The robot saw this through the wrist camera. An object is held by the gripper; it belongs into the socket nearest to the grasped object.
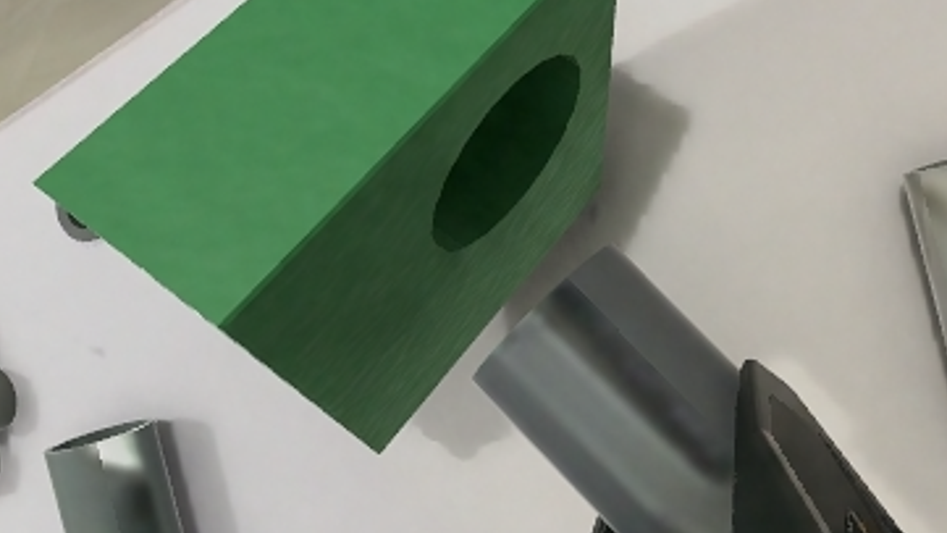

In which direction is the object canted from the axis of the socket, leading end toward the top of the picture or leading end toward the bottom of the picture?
Up

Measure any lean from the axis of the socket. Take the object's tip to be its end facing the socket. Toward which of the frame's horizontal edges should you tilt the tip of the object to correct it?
Toward the bottom edge

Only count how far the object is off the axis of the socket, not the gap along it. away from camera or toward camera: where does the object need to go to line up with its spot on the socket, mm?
toward camera, 13 mm

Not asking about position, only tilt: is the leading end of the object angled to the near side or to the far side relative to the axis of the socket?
Near side

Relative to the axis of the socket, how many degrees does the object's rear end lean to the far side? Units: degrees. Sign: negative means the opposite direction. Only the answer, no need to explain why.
5
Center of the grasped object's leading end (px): (545, 312)
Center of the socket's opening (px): (510, 155)
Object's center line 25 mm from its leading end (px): (629, 398)
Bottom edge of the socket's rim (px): (441, 251)
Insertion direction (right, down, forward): [-0.82, -0.56, 0.15]
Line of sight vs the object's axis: 84 degrees
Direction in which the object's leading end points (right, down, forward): [-0.71, -0.70, 0.08]
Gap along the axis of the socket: 22 mm
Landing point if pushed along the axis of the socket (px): (464, 254)
